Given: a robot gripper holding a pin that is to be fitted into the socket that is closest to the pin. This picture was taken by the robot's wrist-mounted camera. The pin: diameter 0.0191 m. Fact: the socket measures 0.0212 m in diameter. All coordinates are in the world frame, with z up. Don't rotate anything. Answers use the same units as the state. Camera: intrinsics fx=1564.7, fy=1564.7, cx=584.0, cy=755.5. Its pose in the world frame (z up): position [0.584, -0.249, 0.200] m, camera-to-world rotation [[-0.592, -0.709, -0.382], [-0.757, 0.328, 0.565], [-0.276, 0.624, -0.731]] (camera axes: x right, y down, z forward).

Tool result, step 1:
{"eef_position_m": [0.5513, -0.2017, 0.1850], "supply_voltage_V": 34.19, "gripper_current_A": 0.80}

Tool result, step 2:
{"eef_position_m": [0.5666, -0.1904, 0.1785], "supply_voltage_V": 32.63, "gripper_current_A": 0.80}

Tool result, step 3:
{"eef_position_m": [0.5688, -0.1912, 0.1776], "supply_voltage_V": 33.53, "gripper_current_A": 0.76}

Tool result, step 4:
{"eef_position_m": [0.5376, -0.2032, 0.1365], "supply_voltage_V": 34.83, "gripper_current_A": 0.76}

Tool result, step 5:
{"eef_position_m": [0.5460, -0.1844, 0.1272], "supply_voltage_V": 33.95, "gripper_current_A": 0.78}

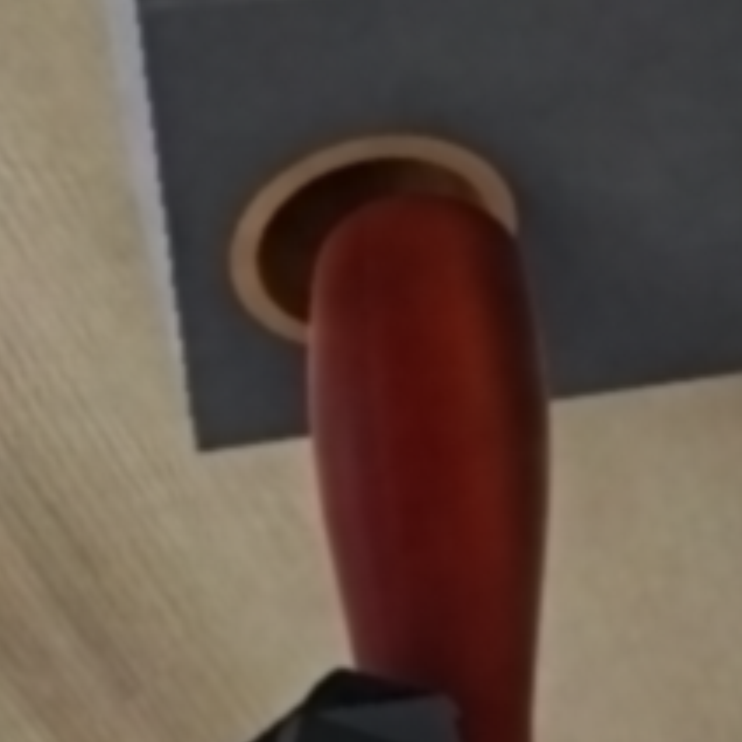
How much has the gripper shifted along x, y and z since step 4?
[0.0084, 0.0188, -0.0093]
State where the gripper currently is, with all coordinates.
[0.5460, -0.1844, 0.1272]
